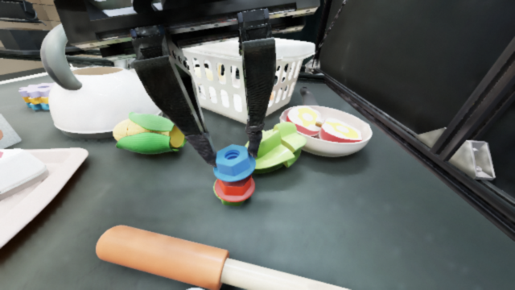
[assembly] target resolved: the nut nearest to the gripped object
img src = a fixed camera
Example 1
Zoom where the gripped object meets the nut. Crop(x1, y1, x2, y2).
crop(190, 110, 290, 210)
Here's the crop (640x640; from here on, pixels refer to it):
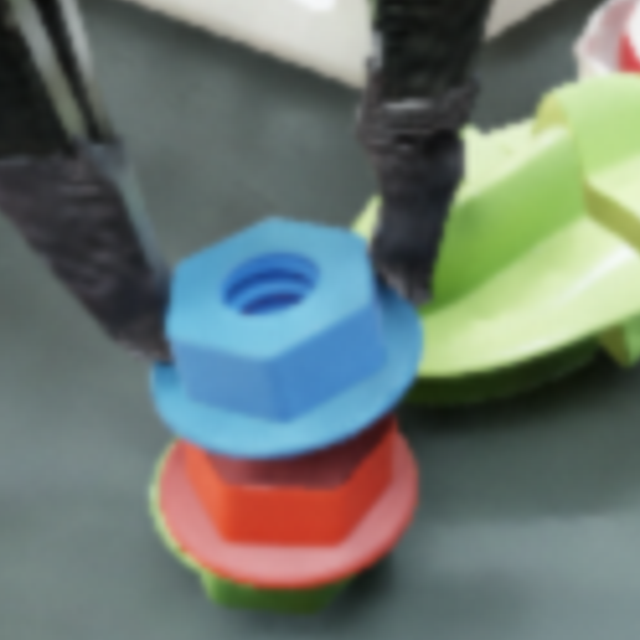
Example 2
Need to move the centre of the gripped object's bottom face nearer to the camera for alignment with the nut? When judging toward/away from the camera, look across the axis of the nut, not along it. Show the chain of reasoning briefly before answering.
Leading end at (290, 361), nut at (290, 415)
Gap along the axis ≈ 7.0 mm
Pushed straight on, it lands at (290, 401)
Its miss has a component of 14.1 px further from the camera
Scale that way ≈ 5.34 px/mm
Offset = 14.1 / 5.34 = 2.6 mm
Answer: Yes
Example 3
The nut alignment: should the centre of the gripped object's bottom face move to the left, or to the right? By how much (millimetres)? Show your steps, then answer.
Leading end at (290, 361), nut at (290, 415)
Gap along the axis ≈ 7.0 mm
Pushed straight on, it lands at (290, 401)
Its miss has a component of 0.6 px to the left
Scale that way ≈ 7.76 px/mm
Offset = 0.6 / 7.76 = 0.1 mm
Answer: Right, 0.1 mm
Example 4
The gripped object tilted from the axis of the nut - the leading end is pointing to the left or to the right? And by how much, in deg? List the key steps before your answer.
Leading end at (290, 361)
10 mm back along its center line: (274, 300)
If it were straight, that would be at (290, 298)
The difference has a component of 16.2 px to the left
At about 8.25 px/mm, that's 16.2 / 8.25 = 2.0 mm
Its top leans asin(2.0 / 10) = 12° that way, so its leading end points to the right
Answer: Right, 12°
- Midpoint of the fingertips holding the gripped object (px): (285, 332)
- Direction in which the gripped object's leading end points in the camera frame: [0.12, 0.81, 0.57]
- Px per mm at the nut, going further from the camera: 5.4
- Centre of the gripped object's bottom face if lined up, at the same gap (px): (290, 374)
